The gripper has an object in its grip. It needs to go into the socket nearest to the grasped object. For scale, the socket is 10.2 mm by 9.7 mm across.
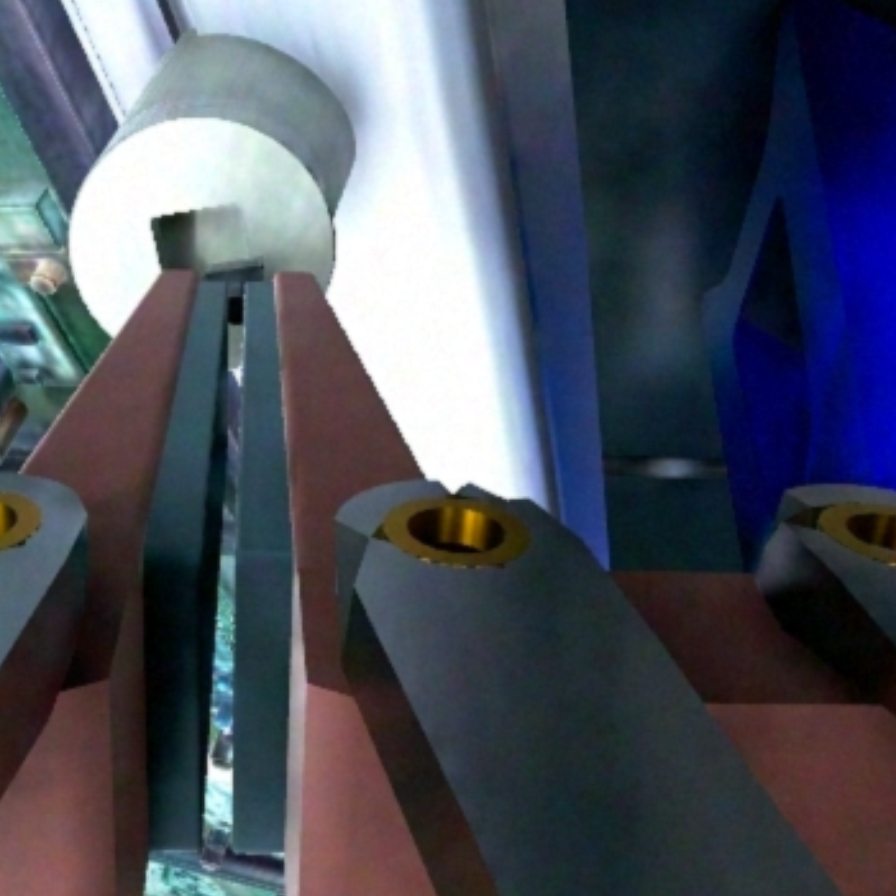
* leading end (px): (238, 282)
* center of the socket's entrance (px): (202, 251)
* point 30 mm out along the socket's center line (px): (185, 350)
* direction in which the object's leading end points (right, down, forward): [-0.01, -0.36, 0.93]
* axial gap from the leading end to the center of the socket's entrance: 1.1 mm
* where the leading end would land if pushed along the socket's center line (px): (238, 279)
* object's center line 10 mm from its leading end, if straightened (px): (236, 312)

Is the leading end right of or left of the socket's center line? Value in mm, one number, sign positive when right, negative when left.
4.4

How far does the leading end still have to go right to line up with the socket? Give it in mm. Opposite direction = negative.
-4.4

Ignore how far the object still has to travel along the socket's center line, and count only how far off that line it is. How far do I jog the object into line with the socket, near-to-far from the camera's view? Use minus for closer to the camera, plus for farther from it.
-2.8 mm

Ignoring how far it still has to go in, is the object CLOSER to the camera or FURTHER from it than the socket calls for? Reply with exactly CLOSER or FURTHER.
FURTHER

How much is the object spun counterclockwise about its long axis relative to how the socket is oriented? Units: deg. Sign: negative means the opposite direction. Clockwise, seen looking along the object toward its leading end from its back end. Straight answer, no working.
-1

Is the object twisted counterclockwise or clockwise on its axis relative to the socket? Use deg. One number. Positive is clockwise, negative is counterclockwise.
1
